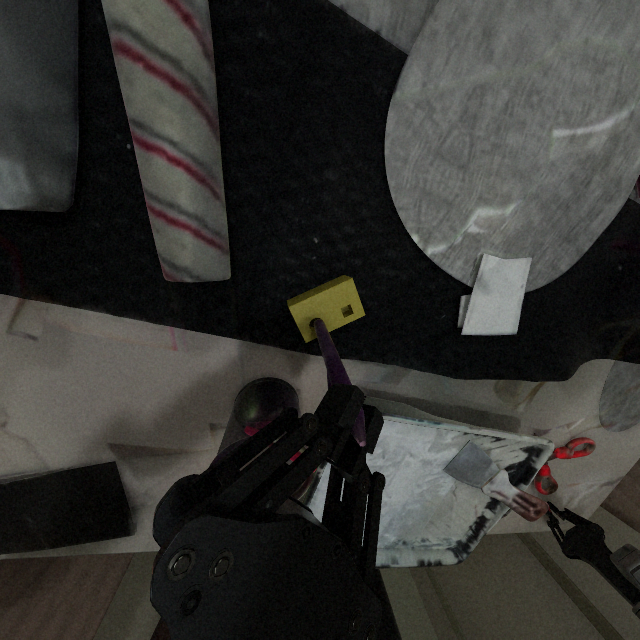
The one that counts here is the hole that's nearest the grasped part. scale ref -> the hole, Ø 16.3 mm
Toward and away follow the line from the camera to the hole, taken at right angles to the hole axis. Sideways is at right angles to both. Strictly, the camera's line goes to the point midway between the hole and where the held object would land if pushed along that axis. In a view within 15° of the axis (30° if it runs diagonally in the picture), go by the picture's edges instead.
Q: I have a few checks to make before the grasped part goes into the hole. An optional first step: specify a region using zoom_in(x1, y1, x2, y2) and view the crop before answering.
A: zoom_in(270, 270, 370, 370)
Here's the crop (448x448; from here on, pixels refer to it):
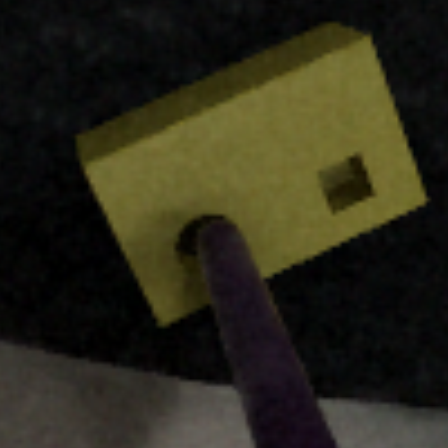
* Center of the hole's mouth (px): (209,247)
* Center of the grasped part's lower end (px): (219,239)
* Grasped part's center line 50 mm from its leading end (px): (251,336)
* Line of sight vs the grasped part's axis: 21.7°
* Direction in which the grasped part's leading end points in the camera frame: [-0.12, -0.34, 0.93]

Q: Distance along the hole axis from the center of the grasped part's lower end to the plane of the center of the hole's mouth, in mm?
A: Unclear at this size: probably 0 to 21 mm. A closer look would help.
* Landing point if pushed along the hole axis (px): (217,237)

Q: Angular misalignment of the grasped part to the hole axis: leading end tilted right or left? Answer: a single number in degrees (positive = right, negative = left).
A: +4.2

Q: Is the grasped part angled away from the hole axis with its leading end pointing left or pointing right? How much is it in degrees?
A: Right, 4.2°

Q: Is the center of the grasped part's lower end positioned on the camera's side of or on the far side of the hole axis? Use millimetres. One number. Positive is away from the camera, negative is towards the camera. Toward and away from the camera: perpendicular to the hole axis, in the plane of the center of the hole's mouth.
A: -1.2
